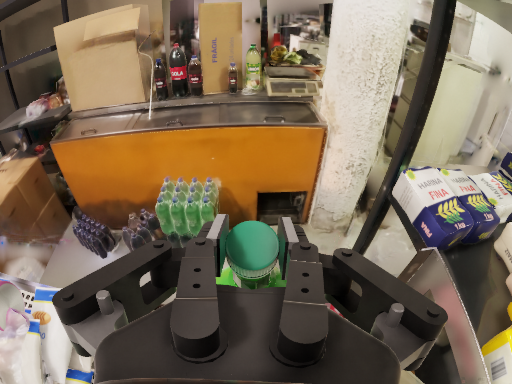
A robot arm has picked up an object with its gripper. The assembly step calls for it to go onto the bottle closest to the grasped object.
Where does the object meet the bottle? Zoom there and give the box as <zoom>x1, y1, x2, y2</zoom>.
<zoom>220, 210, 320, 310</zoom>
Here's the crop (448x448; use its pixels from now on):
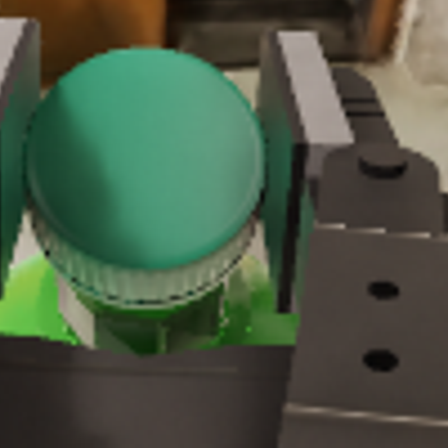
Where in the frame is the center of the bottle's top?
[145, 252]
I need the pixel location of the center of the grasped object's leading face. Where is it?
[143, 197]
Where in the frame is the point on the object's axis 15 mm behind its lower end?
[145, 156]
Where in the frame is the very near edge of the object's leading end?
[141, 309]
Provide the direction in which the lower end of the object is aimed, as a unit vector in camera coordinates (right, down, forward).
[-0.03, 0.56, 0.83]
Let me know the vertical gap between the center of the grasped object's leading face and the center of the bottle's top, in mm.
13 mm
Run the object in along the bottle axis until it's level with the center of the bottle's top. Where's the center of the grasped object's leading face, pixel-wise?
[143, 249]
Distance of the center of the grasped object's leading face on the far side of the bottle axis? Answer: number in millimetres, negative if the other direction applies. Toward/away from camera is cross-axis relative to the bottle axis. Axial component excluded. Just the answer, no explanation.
0
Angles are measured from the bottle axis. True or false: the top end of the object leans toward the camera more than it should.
True
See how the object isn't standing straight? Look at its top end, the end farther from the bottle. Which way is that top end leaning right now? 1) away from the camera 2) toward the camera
2
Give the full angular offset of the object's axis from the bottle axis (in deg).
16°
